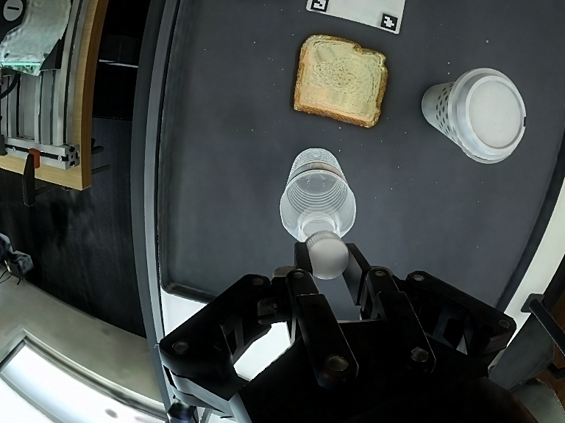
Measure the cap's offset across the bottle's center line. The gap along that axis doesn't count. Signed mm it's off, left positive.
-2.8 mm

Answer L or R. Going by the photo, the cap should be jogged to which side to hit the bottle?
L

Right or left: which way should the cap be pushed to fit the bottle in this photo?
It should be pushed to the left.

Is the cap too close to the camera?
No.

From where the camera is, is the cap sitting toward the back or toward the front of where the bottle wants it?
back

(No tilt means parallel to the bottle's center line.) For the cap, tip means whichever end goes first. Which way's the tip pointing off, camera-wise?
Away from the camera.

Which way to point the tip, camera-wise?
Toward the camera.

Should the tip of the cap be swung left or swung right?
It should be swung right.

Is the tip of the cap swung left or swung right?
It's swung left.

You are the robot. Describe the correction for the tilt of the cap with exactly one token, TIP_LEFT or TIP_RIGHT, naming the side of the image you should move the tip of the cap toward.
TIP_RIGHT
